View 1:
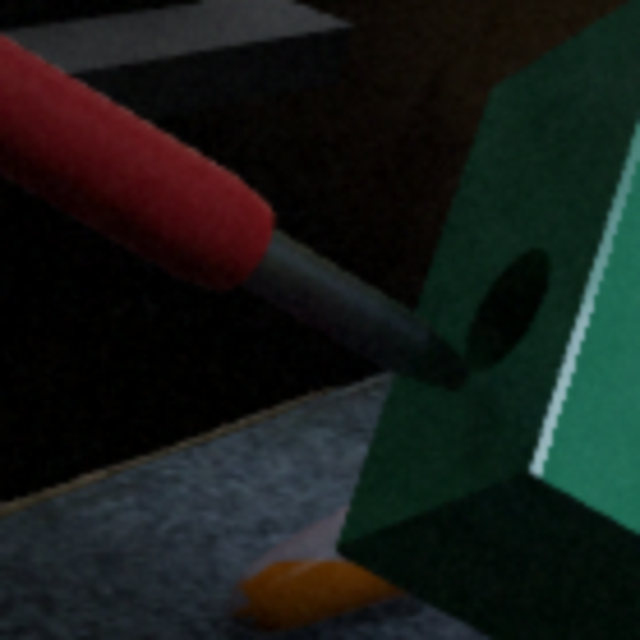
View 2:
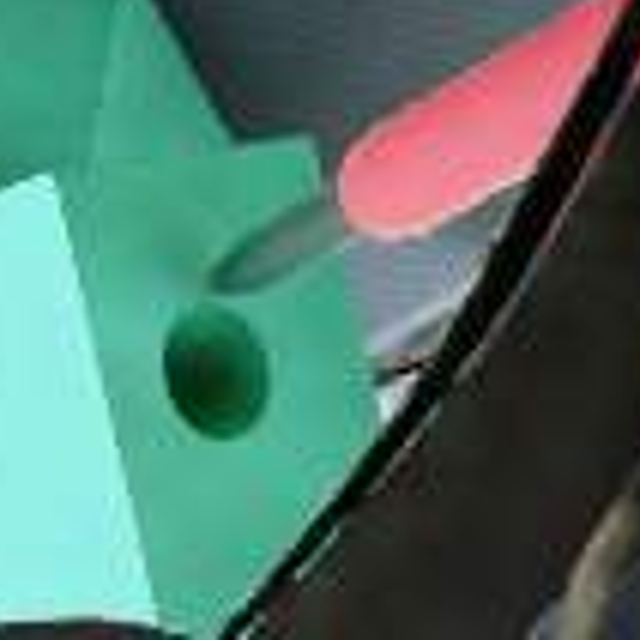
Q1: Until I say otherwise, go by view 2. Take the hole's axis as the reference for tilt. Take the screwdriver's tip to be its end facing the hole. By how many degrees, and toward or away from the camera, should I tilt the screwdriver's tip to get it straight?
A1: 9 degrees, toward the camera.
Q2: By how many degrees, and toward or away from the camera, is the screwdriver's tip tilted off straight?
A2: 9 degrees, away from the camera.
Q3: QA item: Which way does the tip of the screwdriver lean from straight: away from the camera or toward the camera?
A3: The tip leans 9° away from the camera.
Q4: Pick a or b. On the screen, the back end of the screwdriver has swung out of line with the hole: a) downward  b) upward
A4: b
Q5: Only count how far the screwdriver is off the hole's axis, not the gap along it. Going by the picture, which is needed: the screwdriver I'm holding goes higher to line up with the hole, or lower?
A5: lower
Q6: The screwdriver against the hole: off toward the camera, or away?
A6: away
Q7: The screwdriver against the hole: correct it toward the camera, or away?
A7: toward the camera
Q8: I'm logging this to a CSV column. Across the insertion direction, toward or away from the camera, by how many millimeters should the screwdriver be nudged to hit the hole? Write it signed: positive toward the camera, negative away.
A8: 1.5
